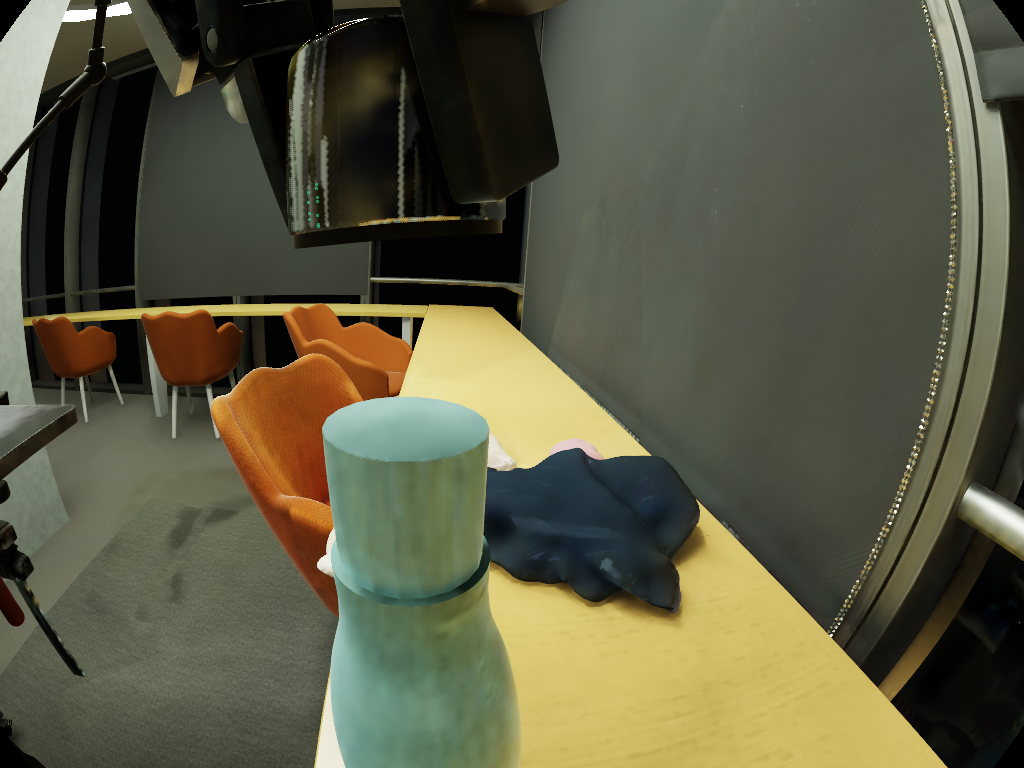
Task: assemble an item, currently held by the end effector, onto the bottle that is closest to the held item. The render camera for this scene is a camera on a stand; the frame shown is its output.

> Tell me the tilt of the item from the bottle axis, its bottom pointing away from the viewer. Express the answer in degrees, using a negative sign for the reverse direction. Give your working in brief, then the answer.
If it were straight, the item would be seen about 93° from end-on
It's seen about 88° from end-on
Its tail end leans 93 - 88 = 5° toward the viewer, so its bottom points away from the viewer
Final answer: 5

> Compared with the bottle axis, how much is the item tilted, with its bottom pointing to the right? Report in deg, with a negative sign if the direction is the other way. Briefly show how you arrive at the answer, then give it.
Bottom at [397, 238]
30 mm back along its center line: [396, 74]
If it were straight, that would be at [413, 80]
The difference has a component of 17.1 px to the left
At about 5.65 px/mm, that's 17.1 / 5.65 = 3.0 mm
Its tail end leans asin(3.0 / 30) = 6° that way, so its bottom points to the right
Final answer: 6

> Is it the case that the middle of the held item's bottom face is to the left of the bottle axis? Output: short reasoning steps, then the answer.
Bottom at [397, 238], bottle at [406, 422]
Gap along the axis ≈ 33.8 mm
Pushed straight on, it lands at [394, 423]
Its miss has a component of 11.8 px to the left
Scale that way ≈ 5.22 px/mm
Offset = 11.8 / 5.22 = 2.3 mm
Final answer: yes

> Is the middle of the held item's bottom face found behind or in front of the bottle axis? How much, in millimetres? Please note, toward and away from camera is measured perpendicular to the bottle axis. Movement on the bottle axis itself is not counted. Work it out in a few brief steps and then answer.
Bottom at [397, 238], bottle at [406, 422]
Gap along the axis ≈ 33.8 mm
Pushed straight on, it lands at [394, 423]
Its miss has a component of 1.3 px toward the viewer
Scale that way ≈ 1.92 px/mm
Offset = 1.3 / 1.92 = 0.7 mm
Final answer: 0.7 mm in front
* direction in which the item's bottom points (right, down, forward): [0.00, 0.93, 0.37]
